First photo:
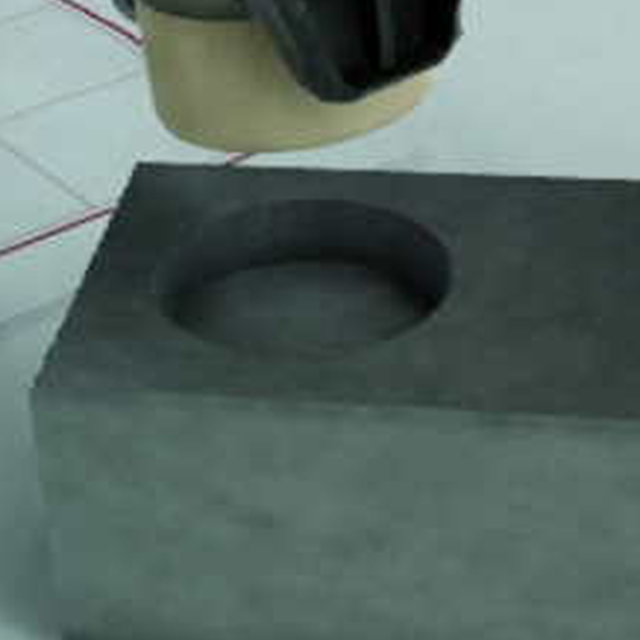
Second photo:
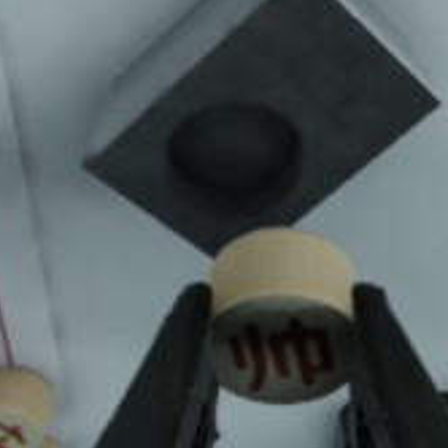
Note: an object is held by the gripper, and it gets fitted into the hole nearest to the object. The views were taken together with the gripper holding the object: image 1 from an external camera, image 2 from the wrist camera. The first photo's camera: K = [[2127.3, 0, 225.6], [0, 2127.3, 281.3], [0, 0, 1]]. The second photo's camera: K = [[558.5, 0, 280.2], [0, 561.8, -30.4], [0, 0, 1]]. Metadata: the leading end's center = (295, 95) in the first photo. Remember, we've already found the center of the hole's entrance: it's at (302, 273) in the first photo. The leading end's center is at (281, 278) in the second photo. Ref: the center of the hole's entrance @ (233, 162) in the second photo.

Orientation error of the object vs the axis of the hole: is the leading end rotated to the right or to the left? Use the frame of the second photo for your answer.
right

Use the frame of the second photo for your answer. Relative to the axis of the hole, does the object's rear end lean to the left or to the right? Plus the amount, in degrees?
left, 5°

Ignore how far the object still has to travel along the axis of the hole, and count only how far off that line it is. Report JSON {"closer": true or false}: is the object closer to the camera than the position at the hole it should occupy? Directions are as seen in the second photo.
{"closer": false}

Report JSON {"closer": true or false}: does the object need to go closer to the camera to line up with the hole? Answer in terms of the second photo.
{"closer": true}

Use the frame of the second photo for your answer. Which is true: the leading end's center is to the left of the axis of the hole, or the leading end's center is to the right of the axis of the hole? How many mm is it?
right, 7.4 mm

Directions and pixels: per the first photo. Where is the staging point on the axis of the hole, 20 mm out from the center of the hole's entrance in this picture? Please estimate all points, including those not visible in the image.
(292, 88)

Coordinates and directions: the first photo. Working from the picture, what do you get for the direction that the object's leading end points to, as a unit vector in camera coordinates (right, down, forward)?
[0.15, 0.87, 0.48]

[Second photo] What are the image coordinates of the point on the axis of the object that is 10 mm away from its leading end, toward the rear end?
(281, 337)

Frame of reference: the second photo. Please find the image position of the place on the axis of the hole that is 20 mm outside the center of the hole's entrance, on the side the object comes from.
(235, 240)

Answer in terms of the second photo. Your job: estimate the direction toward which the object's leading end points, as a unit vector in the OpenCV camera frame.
[0.00, -0.38, 0.92]

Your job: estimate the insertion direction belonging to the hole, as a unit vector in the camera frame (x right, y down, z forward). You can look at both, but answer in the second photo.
[-0.09, -0.34, 0.94]

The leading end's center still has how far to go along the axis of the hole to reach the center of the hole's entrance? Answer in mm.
23.9 mm

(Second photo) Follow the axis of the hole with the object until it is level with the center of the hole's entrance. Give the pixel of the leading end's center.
(271, 180)

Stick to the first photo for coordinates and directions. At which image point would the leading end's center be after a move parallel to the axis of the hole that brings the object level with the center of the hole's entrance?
(307, 324)

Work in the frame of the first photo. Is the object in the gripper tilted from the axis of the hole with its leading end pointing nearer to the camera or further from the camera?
nearer

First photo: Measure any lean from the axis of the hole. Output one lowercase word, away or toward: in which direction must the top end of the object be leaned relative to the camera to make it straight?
toward
